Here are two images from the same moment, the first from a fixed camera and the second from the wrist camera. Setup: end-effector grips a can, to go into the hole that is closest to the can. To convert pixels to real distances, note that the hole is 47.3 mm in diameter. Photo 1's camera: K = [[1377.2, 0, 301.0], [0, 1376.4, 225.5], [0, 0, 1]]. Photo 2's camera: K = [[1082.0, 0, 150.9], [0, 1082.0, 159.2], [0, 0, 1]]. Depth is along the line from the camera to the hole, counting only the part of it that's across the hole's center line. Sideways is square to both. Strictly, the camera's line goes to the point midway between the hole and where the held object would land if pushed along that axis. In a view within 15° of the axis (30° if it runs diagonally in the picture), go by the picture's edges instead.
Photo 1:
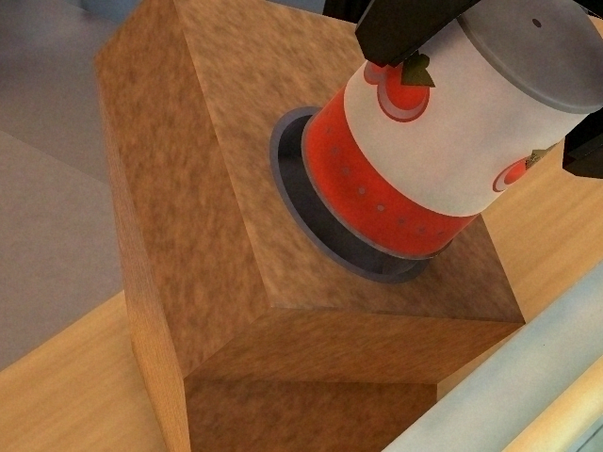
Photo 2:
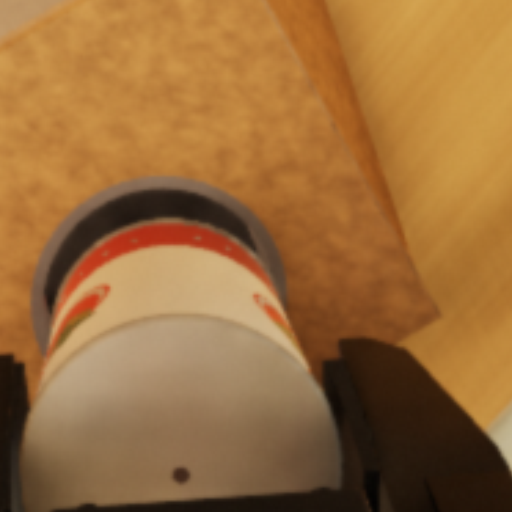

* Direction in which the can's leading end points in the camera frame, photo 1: [-0.54, 0.56, 0.63]
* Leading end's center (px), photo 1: [380, 181]

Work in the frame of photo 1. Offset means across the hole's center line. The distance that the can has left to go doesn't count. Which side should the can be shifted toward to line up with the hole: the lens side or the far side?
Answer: the far side

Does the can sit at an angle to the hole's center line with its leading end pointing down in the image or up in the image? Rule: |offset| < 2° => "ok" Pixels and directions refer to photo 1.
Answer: Down

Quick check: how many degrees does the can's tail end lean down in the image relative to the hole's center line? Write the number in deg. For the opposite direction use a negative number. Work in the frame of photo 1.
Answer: -4.1
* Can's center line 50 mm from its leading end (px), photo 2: [178, 445]
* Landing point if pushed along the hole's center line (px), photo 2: [163, 316]

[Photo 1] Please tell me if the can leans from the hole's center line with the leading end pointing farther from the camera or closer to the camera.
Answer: Farther
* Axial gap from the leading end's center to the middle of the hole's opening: 9.9 mm
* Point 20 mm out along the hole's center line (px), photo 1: [405, 148]
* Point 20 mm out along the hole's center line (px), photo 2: [171, 335]
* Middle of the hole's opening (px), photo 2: [160, 302]

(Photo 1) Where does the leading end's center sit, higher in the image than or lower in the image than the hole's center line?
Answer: Lower

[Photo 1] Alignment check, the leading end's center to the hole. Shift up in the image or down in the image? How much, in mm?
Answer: Up, 2.0 mm
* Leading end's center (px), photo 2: [169, 333]
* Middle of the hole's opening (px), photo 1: [354, 192]
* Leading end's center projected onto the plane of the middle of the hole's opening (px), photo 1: [354, 202]

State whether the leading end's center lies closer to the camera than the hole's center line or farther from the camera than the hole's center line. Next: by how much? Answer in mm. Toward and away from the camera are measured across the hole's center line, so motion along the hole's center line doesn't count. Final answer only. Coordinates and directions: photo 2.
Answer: Farther, 3.2 mm

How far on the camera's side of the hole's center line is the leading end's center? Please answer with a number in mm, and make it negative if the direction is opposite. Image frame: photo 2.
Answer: -3.2
